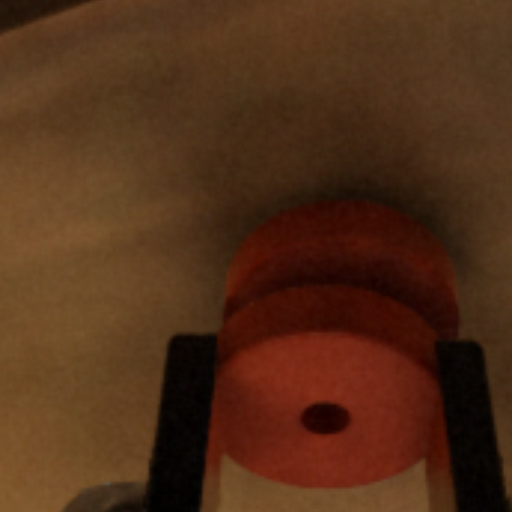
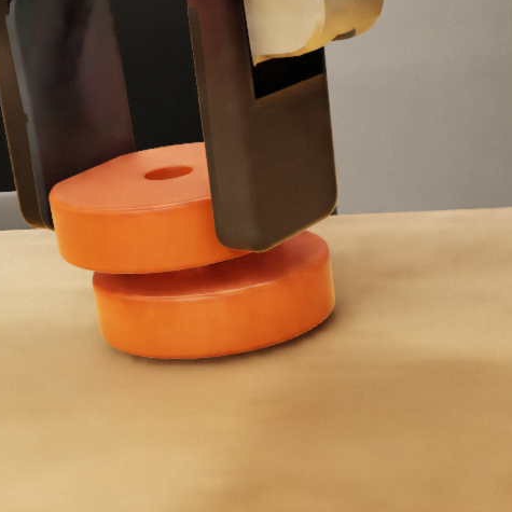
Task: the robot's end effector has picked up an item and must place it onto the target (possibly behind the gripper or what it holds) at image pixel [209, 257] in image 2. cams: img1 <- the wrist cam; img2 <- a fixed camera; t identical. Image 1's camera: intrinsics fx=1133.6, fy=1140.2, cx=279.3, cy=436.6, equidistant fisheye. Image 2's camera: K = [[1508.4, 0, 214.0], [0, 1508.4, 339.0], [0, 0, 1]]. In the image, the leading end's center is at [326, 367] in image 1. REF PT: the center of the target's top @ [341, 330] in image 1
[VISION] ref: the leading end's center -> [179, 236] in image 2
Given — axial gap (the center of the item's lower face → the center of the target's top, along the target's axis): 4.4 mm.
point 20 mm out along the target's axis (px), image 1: [341, 430]
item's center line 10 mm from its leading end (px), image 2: [169, 173]
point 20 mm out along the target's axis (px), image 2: [191, 130]
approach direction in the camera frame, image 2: [0.13, 0.93, 0.33]
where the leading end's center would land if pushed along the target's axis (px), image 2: [183, 264]
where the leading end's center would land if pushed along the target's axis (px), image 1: [326, 347]

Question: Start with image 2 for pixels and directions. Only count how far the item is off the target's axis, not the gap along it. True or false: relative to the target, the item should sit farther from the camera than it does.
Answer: True

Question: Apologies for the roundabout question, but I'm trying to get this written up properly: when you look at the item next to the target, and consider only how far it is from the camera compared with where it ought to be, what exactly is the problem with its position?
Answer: It's too close to the camera

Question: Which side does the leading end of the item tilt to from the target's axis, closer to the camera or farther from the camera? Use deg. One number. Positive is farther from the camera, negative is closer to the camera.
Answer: +1

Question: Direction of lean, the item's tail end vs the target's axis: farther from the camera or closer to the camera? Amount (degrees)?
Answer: closer, 1°

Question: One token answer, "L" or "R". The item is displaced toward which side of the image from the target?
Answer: L

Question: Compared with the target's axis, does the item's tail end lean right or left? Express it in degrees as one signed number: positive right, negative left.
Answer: -1

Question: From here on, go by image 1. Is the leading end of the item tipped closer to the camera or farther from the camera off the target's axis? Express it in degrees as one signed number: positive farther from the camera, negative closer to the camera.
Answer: -1

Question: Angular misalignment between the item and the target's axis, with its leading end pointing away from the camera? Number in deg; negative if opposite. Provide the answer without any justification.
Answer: -1

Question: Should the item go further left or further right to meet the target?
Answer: right

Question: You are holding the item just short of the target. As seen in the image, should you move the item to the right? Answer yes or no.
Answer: Yes

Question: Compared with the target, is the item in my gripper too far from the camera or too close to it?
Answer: It's too far from the camera.

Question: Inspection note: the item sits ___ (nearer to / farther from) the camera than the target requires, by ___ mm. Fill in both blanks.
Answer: Farther from, 3.7 mm
